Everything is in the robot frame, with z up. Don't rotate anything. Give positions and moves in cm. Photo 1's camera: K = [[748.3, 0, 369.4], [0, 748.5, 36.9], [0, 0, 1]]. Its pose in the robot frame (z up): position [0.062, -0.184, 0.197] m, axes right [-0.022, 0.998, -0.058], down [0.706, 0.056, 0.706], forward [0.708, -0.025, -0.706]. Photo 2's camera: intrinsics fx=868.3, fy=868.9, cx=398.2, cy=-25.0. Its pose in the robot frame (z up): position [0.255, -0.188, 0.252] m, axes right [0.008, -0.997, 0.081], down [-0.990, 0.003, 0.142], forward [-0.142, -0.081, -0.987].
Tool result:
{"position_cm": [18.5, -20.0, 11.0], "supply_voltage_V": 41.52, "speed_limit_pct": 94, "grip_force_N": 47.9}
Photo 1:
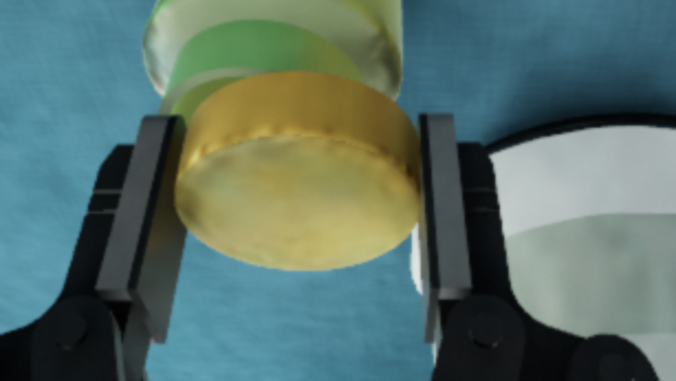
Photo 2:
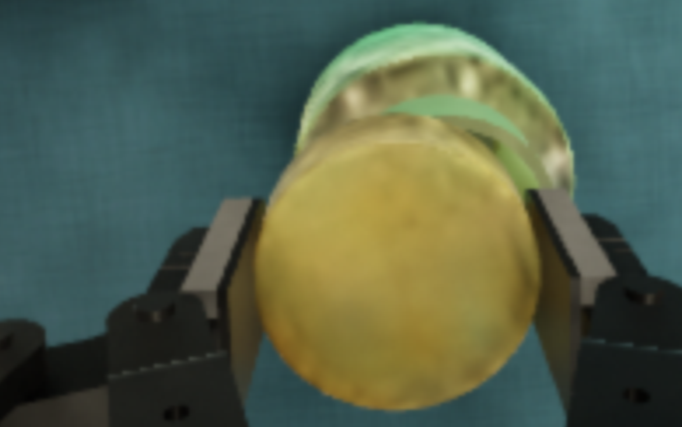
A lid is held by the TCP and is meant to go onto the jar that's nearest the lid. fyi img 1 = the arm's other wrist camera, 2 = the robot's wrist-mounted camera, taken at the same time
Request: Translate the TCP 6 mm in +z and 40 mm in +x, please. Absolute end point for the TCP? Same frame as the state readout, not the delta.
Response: [22.5, -20.0, 11.6]
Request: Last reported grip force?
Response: 47.9 N
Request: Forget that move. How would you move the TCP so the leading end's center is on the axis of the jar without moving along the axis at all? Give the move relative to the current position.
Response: [0.1, -1.0, 0.0]
